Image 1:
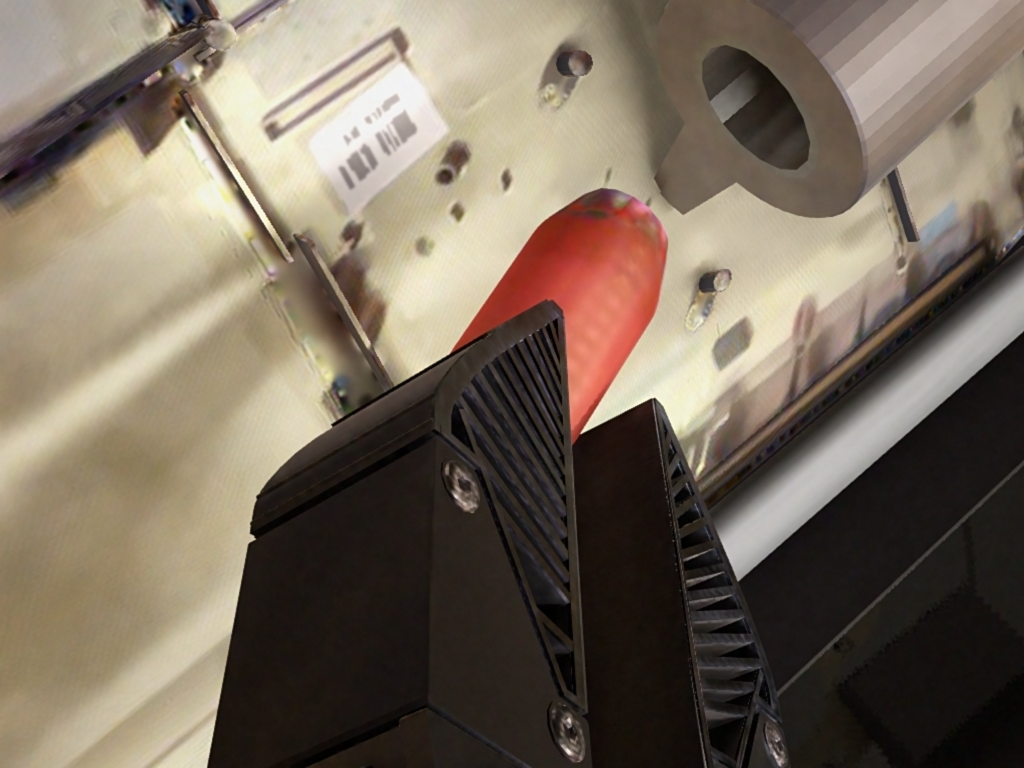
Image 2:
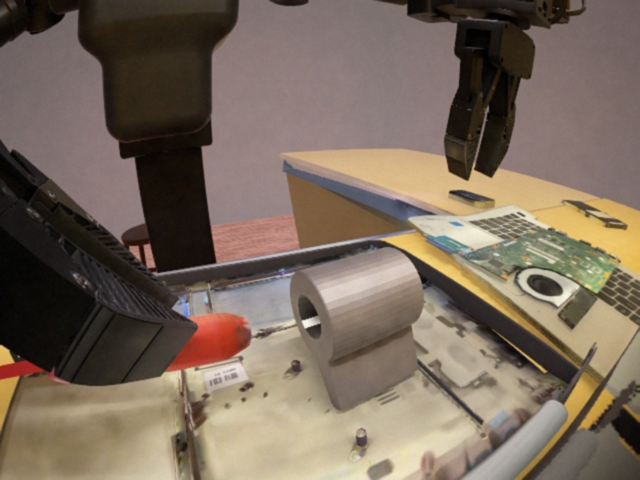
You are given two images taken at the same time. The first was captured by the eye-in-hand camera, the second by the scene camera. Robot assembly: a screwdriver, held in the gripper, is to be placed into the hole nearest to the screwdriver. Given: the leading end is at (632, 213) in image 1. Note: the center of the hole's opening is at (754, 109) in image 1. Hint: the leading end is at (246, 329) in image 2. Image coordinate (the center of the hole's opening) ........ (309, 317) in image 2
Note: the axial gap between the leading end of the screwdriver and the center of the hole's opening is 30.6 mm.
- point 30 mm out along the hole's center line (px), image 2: (250, 336)
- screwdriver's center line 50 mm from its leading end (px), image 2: (137, 352)
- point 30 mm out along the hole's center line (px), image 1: (629, 217)
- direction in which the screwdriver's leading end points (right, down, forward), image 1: [0.53, -0.80, 0.27]
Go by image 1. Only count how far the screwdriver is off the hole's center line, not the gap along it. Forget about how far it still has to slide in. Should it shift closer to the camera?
No
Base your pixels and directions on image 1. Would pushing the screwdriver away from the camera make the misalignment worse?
No
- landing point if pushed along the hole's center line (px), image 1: (762, 101)
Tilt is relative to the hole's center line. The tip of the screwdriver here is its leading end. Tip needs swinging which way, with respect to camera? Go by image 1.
Toward the camera.
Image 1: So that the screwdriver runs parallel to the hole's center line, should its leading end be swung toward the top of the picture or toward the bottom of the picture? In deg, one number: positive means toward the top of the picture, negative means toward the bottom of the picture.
-14.3
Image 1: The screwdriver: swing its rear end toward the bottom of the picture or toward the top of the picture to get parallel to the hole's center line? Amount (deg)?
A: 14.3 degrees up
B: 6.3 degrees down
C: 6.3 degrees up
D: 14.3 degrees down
A
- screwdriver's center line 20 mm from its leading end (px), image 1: (568, 310)
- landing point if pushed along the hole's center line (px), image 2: (307, 310)
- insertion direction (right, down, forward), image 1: [0.73, -0.65, 0.21]
